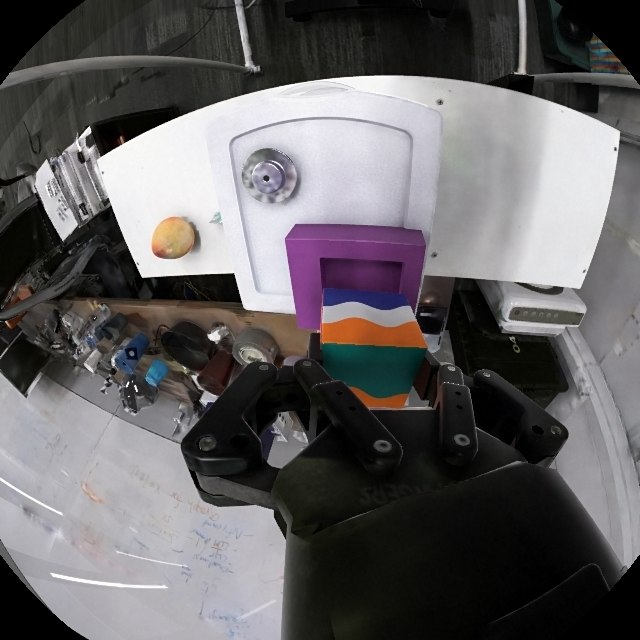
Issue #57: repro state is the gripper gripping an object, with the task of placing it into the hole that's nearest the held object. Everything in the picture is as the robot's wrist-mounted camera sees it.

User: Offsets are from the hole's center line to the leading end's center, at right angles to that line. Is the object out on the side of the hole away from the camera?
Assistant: Yes
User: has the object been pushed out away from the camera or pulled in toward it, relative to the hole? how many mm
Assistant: pushed out away from the camera, 6.8 mm
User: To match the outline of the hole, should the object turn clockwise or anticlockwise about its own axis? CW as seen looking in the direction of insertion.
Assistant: Anticlockwise
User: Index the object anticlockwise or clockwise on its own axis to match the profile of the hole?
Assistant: Anticlockwise
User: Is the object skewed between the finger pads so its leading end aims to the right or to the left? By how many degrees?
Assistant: 1° right
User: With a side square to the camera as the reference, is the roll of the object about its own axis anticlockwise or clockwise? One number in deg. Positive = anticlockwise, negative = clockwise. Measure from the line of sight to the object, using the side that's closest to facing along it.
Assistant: -15
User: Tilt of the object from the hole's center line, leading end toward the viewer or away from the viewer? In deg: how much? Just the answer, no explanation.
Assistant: 7° away
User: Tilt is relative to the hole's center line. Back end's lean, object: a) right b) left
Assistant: a
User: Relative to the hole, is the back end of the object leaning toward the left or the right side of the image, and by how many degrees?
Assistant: Toward the right side, 9 degrees
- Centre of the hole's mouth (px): x=361, y=294
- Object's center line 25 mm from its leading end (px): x=362, y=346
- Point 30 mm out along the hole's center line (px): x=357, y=319
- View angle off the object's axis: 37°
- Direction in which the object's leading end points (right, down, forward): [0.03, -0.58, 0.82]
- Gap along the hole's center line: 27.4 mm
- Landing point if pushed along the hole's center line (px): x=362, y=301
